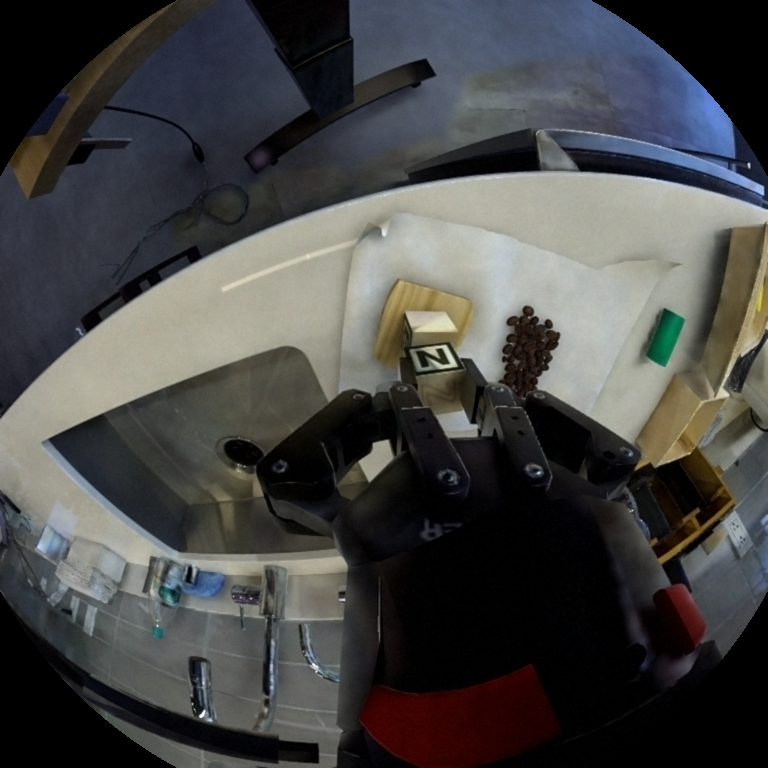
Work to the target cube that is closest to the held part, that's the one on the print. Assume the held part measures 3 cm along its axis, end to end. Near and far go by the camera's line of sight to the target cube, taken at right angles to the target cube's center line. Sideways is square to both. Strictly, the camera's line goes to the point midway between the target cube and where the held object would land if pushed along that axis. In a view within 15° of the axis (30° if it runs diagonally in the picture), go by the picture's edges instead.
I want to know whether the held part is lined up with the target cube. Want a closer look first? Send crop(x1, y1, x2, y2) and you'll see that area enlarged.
crop(350, 310, 460, 420)
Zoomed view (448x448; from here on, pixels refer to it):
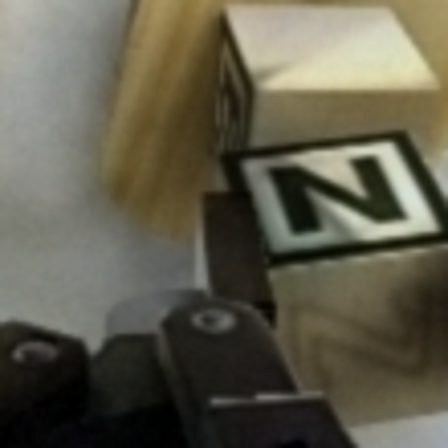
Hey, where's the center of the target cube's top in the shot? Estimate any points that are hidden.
(337, 172)
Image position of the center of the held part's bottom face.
(314, 221)
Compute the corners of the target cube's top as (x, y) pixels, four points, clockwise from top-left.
(250, 85), (443, 87), (413, 249), (234, 253)
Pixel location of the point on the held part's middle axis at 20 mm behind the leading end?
(343, 301)
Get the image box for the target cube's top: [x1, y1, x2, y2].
[234, 85, 443, 253]
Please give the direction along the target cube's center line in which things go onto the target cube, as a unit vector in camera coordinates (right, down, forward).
[-0.09, -0.60, 0.80]
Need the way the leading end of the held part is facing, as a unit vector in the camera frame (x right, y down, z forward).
[-0.09, -0.61, 0.79]
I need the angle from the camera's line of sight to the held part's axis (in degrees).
36
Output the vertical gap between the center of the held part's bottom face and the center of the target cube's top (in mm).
4.0
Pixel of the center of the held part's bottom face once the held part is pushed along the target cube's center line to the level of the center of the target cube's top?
(309, 207)
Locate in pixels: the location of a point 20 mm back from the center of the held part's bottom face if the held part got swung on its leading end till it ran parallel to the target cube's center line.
(343, 300)
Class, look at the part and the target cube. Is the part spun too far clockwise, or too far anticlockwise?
anticlockwise
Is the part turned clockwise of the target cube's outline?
No.
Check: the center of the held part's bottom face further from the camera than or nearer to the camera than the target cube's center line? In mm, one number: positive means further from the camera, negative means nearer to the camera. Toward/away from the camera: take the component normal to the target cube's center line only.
4.3
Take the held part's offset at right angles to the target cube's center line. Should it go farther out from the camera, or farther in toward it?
Farther in toward the camera, 4.3 mm.
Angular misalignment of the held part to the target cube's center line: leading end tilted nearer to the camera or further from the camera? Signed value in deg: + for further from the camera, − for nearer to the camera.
0
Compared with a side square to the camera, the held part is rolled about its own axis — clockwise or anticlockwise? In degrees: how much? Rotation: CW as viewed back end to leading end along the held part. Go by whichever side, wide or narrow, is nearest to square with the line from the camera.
15 degrees clockwise
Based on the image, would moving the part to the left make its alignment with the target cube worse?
Yes
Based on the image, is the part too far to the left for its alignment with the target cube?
Yes
